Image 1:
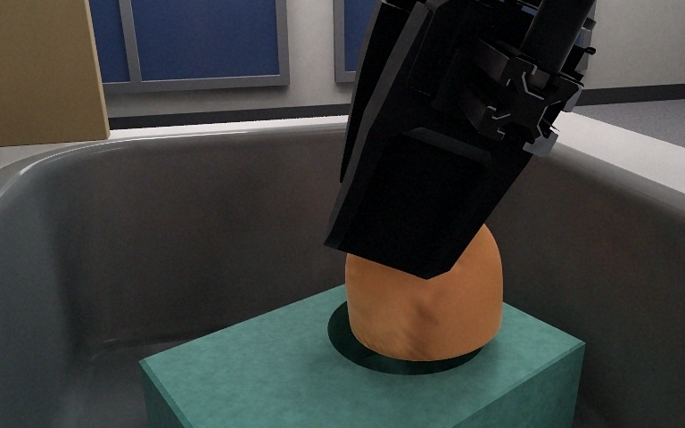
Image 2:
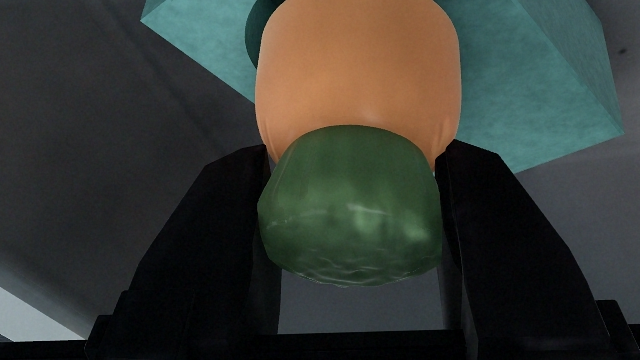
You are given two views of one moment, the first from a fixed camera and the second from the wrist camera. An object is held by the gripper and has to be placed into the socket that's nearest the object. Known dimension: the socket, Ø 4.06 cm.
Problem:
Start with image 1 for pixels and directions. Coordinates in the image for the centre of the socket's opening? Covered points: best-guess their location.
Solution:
(405, 326)

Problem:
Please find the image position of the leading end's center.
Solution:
(423, 316)

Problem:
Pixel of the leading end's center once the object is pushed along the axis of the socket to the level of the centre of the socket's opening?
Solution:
(422, 333)

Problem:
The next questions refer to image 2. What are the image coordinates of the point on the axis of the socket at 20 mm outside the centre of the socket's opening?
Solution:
(339, 125)

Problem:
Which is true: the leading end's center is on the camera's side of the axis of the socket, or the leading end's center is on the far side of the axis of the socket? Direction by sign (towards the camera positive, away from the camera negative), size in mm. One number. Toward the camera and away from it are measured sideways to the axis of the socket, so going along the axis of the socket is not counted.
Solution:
4.3

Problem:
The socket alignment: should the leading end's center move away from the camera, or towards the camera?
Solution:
Away

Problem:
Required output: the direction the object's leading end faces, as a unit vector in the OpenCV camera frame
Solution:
[0.07, -0.87, 0.49]

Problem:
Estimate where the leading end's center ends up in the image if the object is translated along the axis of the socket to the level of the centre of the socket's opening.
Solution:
(361, 32)

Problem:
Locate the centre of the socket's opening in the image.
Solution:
(345, 46)

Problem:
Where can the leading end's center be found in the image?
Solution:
(360, 49)

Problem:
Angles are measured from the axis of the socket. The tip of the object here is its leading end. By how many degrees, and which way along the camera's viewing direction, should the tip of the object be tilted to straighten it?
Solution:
4° away from the camera

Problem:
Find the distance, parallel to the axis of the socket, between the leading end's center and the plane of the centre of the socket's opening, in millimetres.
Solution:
4.7 mm

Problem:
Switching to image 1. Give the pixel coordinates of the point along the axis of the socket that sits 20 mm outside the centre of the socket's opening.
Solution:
(407, 255)

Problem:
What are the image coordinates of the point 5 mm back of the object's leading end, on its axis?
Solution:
(422, 299)

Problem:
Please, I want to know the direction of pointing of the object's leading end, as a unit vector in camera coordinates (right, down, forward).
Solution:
[0.09, 0.93, 0.37]
